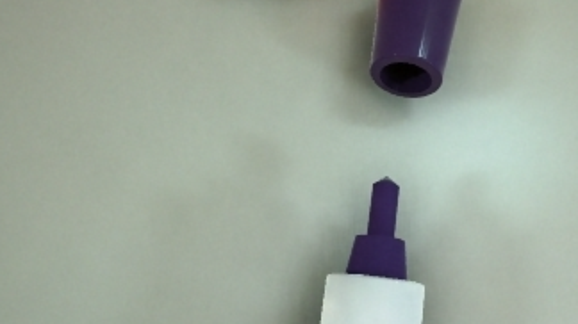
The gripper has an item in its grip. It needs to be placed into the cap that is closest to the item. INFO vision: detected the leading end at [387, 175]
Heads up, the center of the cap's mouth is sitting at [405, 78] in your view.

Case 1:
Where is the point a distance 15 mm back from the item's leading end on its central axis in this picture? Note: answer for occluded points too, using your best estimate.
[378, 256]
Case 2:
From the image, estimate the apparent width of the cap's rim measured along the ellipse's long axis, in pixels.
53 px
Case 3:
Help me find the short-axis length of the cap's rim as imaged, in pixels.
30 px
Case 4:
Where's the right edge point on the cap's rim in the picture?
[431, 83]
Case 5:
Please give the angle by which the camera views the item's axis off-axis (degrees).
71.3°
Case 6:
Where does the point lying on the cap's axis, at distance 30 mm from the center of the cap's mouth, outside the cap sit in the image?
[381, 214]
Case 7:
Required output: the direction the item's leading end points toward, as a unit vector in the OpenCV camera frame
[0.11, -0.97, 0.24]
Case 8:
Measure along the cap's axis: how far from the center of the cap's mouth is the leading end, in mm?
24 mm
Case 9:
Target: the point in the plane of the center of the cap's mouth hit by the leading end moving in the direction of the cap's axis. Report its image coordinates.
[407, 65]
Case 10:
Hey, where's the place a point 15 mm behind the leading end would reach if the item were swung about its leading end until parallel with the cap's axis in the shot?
[372, 255]
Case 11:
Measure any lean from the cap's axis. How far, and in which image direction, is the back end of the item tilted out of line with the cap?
3.8° to the right
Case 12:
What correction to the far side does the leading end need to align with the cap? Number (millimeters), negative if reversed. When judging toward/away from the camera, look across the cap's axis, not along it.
5
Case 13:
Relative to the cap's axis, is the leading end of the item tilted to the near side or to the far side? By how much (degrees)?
Far side, 0.4°
